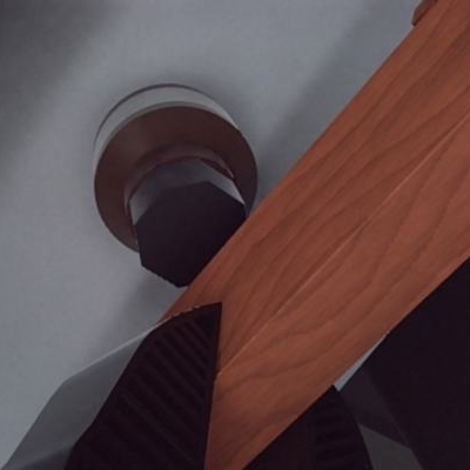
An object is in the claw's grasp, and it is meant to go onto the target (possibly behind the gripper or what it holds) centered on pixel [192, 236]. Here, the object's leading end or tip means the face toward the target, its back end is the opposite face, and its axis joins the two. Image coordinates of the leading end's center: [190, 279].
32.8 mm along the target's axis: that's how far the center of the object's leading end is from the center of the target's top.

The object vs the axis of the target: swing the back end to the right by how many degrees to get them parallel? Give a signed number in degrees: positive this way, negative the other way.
-1
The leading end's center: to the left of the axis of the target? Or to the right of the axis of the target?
left
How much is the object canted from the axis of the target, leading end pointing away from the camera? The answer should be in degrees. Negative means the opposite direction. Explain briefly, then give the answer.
Leading end at [190, 279]
30 mm back along its center line: [221, 376]
If it were straight, that would be at [212, 357]
The difference has a component of 22.1 px further from the camera
At about 4.38 px/mm, that's 22.1 / 4.38 = 5.0 mm
Its back end leans asin(5.0 / 30) = 10° that way, so its leading end points nearer to the camera
Final answer: -10
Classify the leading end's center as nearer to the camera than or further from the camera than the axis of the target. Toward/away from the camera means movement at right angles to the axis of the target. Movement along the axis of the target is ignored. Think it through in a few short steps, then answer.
Leading end at [190, 279], target at [192, 236]
Gap along the axis ≈ 32.8 mm
Pushed straight on, it lands at [172, 220]
Its miss has a component of 21.3 px nearer to the camera
Scale that way ≈ 3.39 px/mm
Offset = 21.3 / 3.39 = 6.3 mm
Final answer: nearer
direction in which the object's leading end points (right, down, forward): [-0.14, -0.55, 0.82]
